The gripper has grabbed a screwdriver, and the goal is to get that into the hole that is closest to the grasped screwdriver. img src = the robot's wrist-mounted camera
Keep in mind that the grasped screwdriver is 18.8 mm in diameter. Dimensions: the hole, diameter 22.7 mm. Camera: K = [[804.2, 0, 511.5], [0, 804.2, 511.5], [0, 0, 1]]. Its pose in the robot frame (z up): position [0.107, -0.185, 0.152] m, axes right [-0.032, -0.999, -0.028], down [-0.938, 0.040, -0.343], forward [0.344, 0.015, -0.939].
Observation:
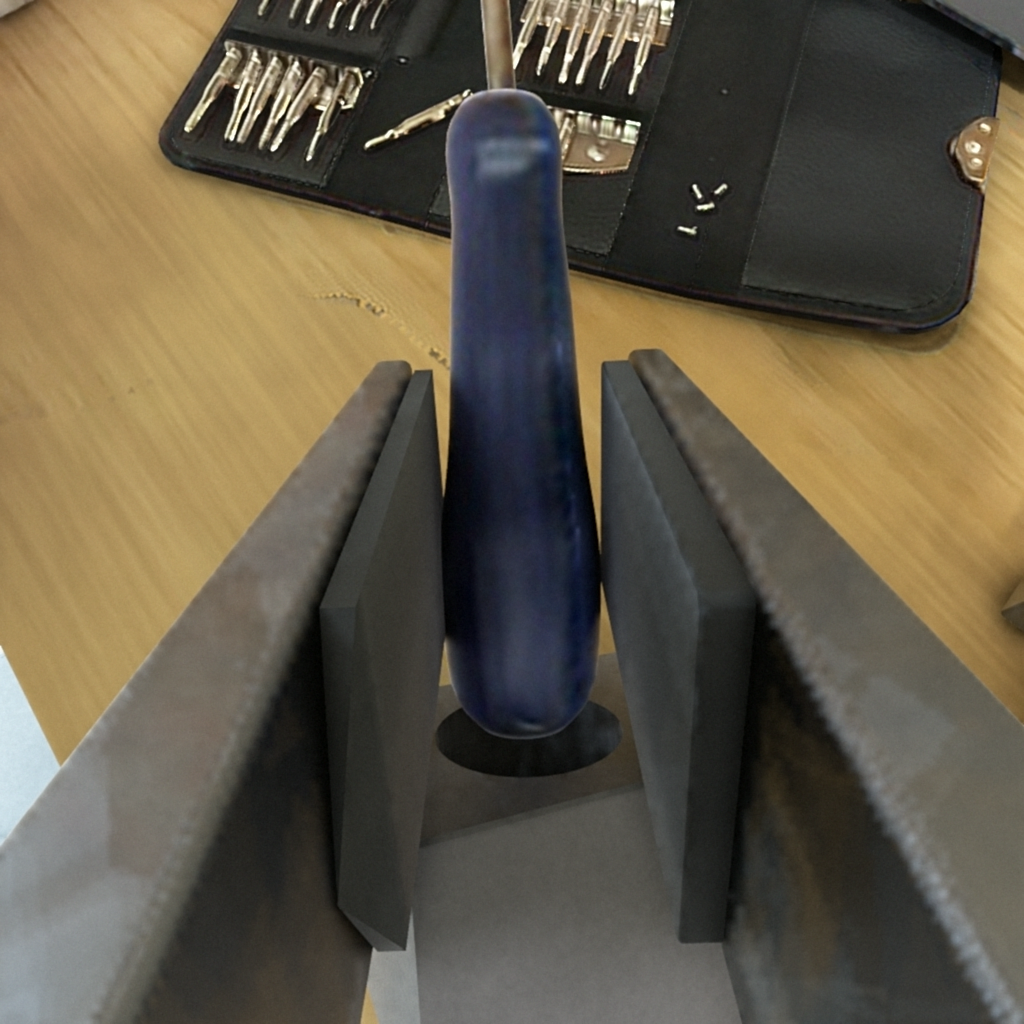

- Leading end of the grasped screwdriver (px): (526, 727)
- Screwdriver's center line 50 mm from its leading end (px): (502, 298)
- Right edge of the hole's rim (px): (622, 726)
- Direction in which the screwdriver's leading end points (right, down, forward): [0.06, 0.99, 0.11]
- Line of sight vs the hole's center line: 64°
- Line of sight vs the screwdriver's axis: 69°
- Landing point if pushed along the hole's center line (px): (526, 736)
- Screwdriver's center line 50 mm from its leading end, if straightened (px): (508, 293)

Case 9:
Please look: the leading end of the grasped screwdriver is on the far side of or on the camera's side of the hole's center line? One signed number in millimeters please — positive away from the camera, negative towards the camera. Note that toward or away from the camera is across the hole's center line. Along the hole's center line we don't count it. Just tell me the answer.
-1.8

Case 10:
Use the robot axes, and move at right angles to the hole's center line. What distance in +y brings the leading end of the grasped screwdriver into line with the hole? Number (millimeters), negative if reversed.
-0.3

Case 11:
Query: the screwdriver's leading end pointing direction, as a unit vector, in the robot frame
[-0.90, -0.01, -0.44]

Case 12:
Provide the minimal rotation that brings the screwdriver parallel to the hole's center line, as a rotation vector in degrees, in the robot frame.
[0, -4, -1]

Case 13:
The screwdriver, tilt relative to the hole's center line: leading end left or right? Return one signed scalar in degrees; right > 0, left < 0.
1

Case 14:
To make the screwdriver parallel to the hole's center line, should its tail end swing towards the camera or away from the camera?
Towards

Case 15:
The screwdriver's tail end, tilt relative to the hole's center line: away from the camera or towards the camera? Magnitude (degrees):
Away, 4°
